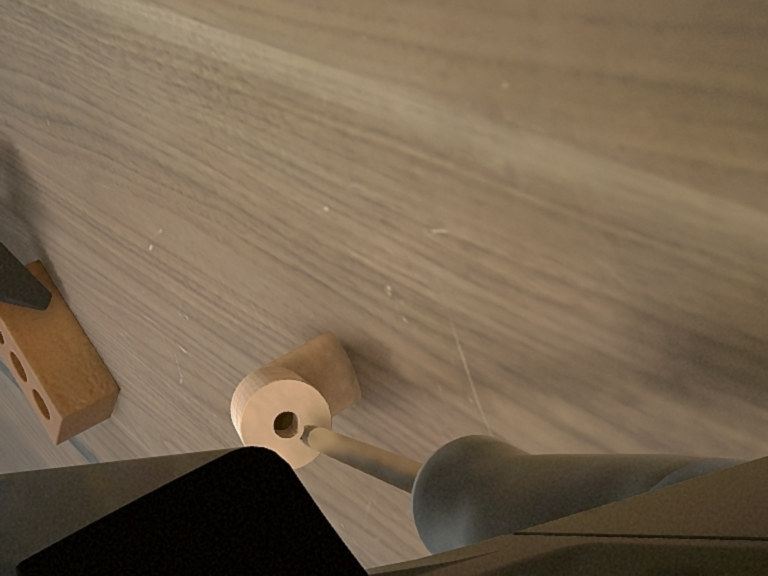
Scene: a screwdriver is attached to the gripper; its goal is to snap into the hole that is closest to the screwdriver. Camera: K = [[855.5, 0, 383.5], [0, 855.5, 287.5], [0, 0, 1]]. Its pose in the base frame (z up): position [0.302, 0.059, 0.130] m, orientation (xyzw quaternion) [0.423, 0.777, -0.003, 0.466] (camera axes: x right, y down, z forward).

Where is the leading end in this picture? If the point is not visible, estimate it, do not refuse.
(306, 433)

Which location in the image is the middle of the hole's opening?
(286, 424)

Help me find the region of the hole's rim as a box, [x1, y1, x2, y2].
[273, 411, 300, 438]

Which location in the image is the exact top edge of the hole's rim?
(286, 411)

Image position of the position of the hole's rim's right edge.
(300, 424)

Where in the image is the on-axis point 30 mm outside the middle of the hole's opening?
(304, 445)

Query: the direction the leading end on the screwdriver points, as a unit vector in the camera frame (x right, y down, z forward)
[-0.35, 0.05, 0.94]

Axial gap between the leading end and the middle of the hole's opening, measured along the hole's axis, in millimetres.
Hard to tell when looking along the axis: roughly 0 to 19 mm. A look from the side would settle it.

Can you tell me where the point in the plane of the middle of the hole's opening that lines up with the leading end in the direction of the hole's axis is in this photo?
(305, 432)

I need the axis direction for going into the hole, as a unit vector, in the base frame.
[0.73, -0.57, -0.37]

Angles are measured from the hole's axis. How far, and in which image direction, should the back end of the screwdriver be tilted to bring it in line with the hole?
5° to the left

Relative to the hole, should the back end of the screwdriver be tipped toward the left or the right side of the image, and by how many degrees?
Toward the left side, 5 degrees

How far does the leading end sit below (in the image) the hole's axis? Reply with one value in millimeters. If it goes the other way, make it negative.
+3

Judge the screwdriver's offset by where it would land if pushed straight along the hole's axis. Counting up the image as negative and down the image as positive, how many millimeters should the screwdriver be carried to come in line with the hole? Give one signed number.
-3 mm

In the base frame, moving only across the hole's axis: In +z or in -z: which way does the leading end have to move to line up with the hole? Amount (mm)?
+z, 4 mm

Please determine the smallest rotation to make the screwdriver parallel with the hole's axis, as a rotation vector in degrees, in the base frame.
[3, 6, -2]

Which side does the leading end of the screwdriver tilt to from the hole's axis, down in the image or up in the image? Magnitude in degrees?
Down, 4 deg

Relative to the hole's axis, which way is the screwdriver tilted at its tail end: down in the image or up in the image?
Up
